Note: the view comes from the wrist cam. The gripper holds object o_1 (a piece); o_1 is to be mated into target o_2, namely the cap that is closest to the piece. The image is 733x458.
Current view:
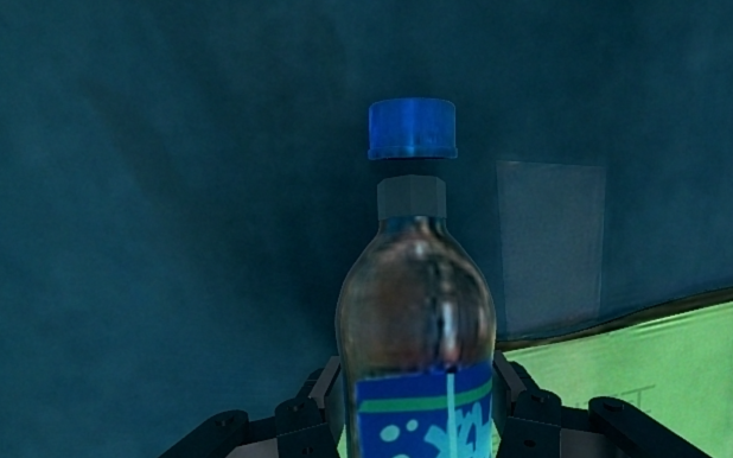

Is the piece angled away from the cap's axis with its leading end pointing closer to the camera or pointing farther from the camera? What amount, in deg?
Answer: Farther, 15.5°
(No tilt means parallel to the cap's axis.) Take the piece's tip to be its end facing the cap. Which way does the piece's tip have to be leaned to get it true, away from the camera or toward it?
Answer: Toward
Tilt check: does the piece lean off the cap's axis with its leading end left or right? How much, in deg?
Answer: Left, 0.9°
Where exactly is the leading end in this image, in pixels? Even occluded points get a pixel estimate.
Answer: (411, 183)
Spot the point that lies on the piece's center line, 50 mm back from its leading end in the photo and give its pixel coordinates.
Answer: (415, 315)
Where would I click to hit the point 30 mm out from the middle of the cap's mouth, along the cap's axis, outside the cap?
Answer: (414, 241)
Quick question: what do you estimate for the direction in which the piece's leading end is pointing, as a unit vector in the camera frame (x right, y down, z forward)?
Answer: [-0.03, -1.00, 0.00]
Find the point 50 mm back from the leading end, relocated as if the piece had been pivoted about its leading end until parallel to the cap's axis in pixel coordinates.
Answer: (413, 306)
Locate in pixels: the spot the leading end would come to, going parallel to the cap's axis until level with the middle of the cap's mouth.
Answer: (410, 159)
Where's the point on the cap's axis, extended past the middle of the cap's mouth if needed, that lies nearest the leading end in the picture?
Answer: (413, 184)
